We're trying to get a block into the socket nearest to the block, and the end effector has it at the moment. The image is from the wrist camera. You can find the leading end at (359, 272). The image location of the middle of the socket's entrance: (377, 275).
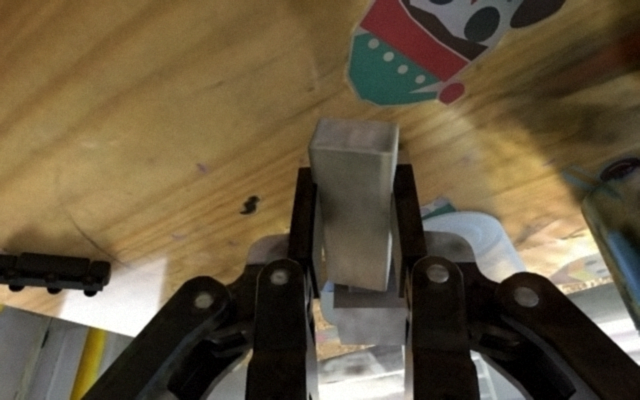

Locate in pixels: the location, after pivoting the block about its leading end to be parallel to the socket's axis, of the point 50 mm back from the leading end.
(356, 205)

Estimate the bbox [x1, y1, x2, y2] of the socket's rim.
[348, 258, 409, 292]

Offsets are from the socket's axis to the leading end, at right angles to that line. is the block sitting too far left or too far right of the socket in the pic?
too far left

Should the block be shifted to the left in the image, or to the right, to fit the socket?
It should be shifted to the right.

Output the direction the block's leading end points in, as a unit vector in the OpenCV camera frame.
[0.10, 0.67, 0.74]

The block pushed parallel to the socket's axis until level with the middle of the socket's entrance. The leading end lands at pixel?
(360, 276)

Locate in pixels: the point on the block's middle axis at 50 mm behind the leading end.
(356, 193)

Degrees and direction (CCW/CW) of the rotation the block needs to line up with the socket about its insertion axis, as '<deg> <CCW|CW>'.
11 CCW

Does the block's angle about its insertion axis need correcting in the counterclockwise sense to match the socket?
Yes.

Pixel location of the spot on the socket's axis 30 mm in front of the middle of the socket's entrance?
(378, 240)

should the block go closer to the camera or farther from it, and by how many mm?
farther from the camera, 0.8 mm

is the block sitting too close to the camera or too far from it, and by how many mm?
too close to the camera, 0.8 mm

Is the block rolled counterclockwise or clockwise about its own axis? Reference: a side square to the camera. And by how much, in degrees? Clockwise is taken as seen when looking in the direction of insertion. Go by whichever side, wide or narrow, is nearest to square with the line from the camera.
Clockwise, 12°

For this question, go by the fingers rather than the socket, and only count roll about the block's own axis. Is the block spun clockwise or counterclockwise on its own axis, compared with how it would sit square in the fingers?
Clockwise

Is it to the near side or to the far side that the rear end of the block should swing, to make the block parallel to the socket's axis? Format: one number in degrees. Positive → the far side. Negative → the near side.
-6

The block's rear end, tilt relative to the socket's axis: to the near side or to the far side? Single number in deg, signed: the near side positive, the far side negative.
-6

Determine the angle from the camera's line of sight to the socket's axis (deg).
26°

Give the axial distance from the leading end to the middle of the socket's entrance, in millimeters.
4.1 mm
